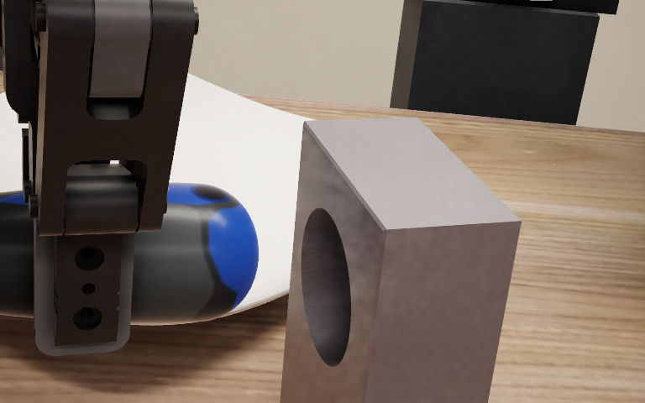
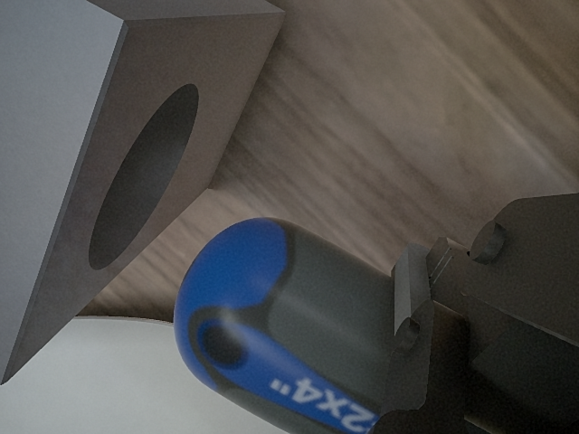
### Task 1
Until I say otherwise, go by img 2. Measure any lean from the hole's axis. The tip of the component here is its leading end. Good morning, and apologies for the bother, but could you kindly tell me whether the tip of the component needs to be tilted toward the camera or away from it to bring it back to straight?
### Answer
Toward
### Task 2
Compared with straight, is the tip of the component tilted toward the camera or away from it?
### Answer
The tip is tilted 5° away from the camera.
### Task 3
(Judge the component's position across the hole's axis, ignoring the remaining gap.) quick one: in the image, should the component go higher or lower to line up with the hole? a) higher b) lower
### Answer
a
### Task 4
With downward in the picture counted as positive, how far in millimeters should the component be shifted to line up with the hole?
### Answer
-12.3 mm
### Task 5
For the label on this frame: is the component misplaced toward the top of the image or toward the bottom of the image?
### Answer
Bottom
